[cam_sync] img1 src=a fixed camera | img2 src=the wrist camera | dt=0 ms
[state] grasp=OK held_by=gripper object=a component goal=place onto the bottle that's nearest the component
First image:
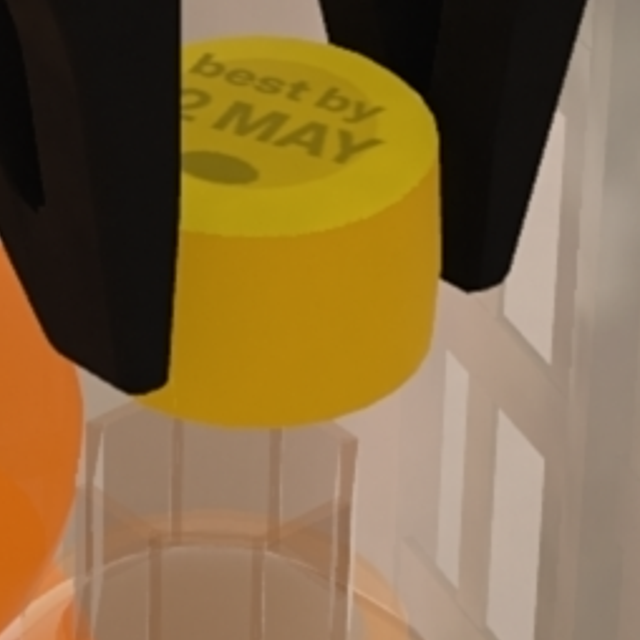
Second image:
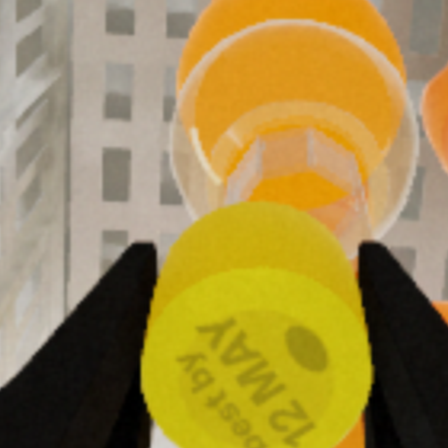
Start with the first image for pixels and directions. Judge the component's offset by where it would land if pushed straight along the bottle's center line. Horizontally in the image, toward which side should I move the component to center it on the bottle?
The left.

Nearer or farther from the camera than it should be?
farther

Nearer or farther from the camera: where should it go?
nearer

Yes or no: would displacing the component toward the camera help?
Yes
